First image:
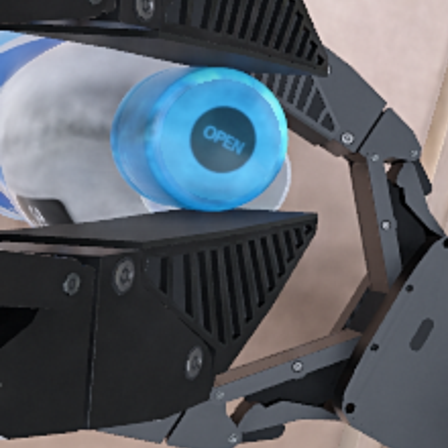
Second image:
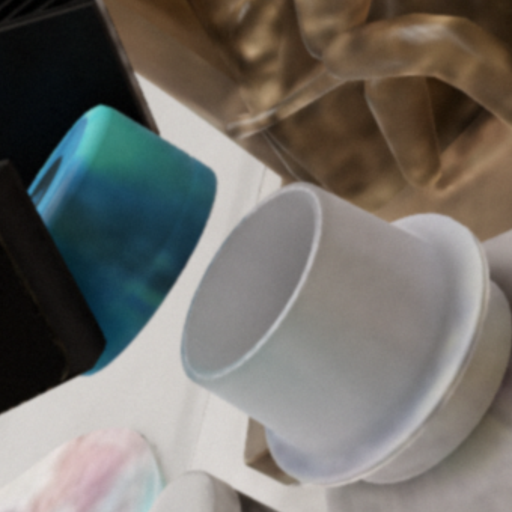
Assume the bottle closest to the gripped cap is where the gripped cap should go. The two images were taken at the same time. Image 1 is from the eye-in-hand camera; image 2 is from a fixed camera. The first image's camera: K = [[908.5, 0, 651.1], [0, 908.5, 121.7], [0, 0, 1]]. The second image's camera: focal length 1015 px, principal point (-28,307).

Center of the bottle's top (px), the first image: (243,179)
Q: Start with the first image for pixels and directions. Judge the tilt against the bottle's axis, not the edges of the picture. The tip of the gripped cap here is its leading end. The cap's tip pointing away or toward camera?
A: away
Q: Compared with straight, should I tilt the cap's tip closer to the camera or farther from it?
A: Closer to the camera.
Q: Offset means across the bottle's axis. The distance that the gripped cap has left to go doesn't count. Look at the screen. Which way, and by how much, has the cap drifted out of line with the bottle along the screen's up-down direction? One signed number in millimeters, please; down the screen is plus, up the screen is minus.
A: -5.5 mm
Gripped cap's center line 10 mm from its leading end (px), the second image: (78,232)
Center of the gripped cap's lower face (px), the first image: (185,136)
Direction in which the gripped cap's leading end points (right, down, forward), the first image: [-0.79, -0.02, 0.62]
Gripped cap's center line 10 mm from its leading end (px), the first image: (207,138)
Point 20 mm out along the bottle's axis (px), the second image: (92,195)
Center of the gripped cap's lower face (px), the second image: (144,273)
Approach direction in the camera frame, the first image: [-0.79, -0.13, 0.59]
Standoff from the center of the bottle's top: 4.2 mm
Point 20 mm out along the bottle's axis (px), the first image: (289,194)
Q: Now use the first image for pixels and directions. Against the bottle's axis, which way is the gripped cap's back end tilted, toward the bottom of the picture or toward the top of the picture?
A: Up
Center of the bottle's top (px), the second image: (247,282)
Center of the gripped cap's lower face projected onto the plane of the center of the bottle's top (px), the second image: (171,288)
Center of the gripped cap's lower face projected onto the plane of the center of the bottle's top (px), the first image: (176,134)
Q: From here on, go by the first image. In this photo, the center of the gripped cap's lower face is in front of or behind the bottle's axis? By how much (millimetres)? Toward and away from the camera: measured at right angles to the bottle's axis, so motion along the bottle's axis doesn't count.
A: 19.1 mm in front
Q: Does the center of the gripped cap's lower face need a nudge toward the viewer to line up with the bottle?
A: No
